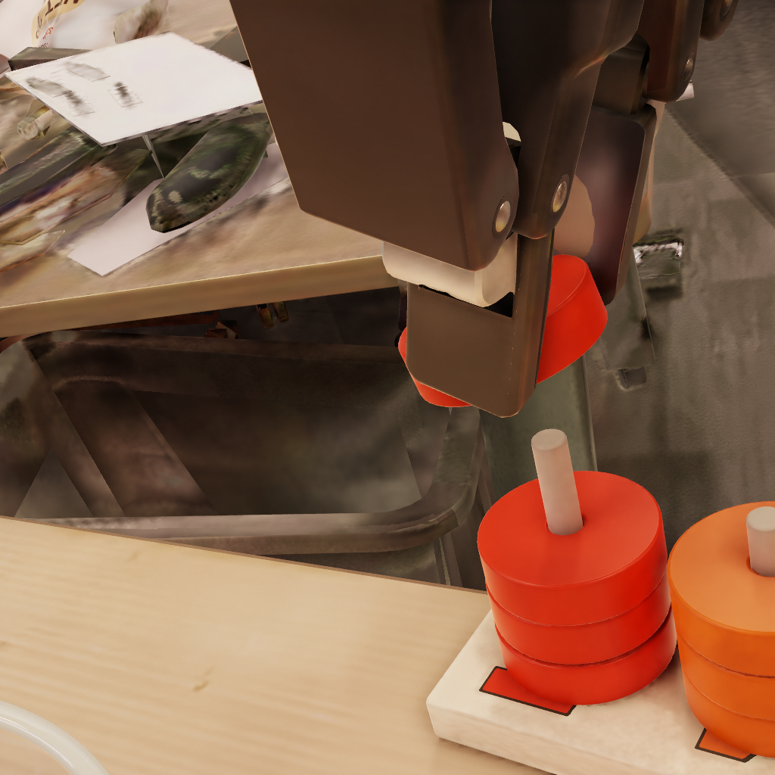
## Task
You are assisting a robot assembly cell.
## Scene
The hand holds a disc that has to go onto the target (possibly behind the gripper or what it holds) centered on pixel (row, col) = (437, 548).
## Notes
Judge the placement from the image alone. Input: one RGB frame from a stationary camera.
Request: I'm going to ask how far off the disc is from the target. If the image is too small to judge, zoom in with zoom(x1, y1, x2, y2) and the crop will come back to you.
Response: zoom(360, 250, 650, 540)
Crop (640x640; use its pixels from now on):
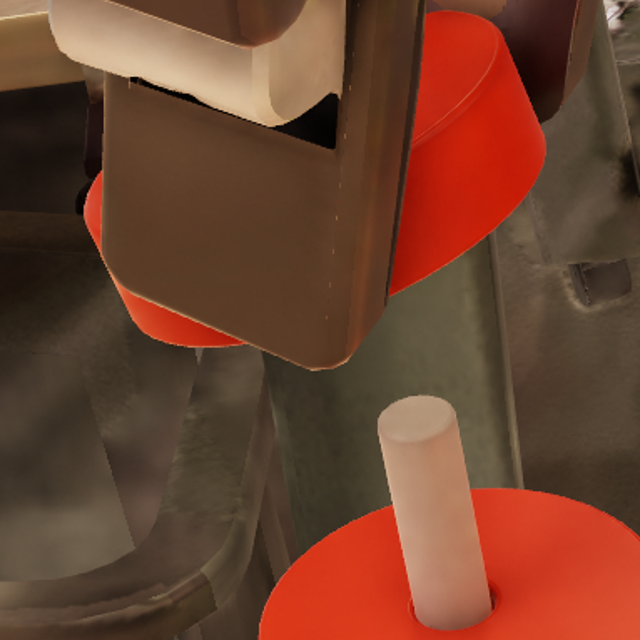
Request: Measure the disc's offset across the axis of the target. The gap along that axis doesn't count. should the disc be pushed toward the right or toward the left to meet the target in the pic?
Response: toward the right
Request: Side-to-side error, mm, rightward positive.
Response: -3.4 mm
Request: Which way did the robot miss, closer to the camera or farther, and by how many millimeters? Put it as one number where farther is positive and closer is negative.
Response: -1.3 mm
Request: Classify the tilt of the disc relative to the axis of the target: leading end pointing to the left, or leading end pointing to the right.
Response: Right
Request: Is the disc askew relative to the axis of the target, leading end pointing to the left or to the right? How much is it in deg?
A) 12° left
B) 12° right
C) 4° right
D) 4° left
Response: B
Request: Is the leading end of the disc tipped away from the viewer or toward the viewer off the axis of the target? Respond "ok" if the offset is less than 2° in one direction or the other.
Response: Toward
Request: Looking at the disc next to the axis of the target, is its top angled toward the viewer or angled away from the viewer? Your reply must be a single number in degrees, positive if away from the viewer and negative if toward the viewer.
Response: +7
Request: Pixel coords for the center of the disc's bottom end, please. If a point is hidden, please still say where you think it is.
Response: (335, 226)
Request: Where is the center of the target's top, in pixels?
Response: (414, 415)
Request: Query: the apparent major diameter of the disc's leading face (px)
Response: 450 px
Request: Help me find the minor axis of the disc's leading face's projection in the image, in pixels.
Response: 165 px
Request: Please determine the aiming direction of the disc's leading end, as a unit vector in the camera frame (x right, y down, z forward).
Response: [0.42, 0.84, 0.35]
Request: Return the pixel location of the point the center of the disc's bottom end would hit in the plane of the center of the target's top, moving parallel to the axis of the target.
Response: (378, 431)
